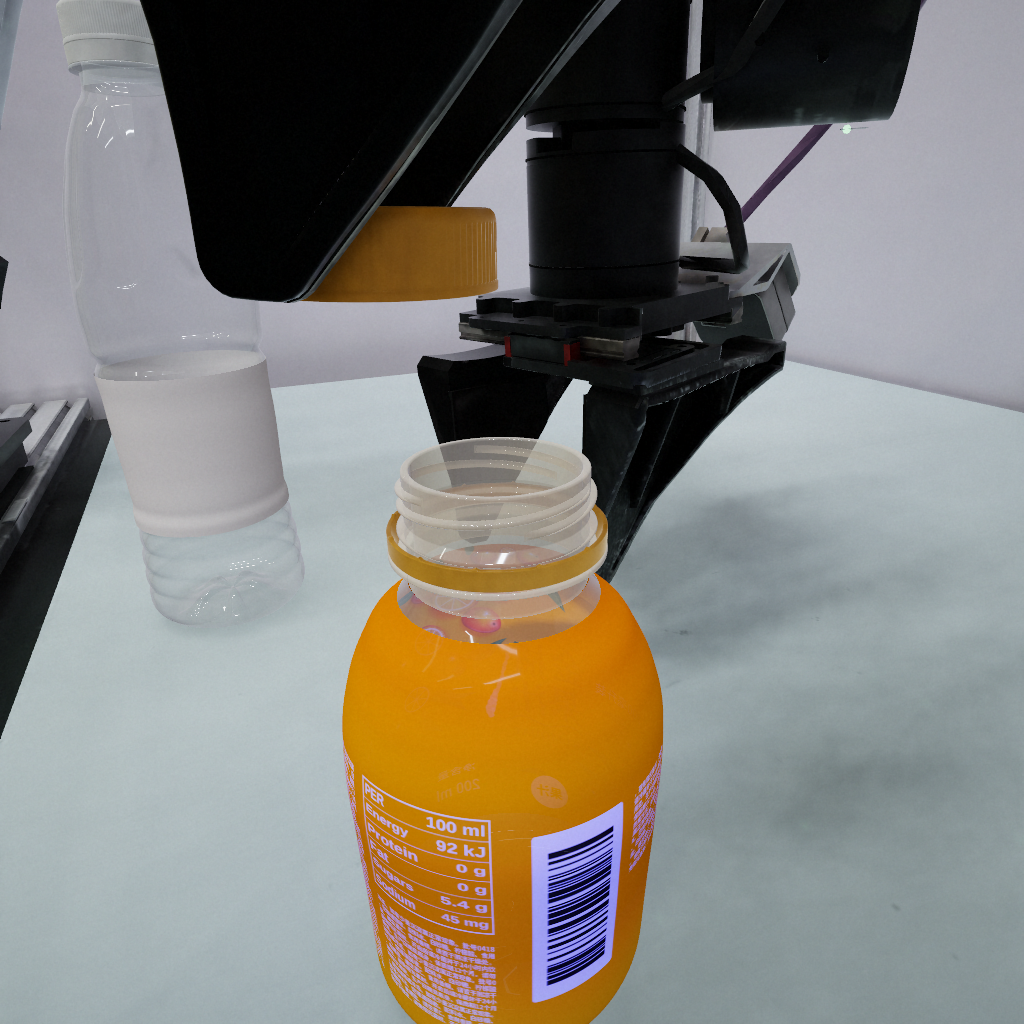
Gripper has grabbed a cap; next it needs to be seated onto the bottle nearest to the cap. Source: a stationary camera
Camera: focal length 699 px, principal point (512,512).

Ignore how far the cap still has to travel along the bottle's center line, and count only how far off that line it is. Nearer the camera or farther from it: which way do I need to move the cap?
Nearer the camera.

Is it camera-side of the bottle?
No.

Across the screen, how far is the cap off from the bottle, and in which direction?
18 mm to the left

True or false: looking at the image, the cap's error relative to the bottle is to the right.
False

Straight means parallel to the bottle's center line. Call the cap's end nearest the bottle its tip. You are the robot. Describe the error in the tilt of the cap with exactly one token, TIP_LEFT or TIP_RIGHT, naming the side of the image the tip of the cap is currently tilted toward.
TIP_LEFT

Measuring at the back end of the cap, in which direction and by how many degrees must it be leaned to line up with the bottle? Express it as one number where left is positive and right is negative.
+1.7°
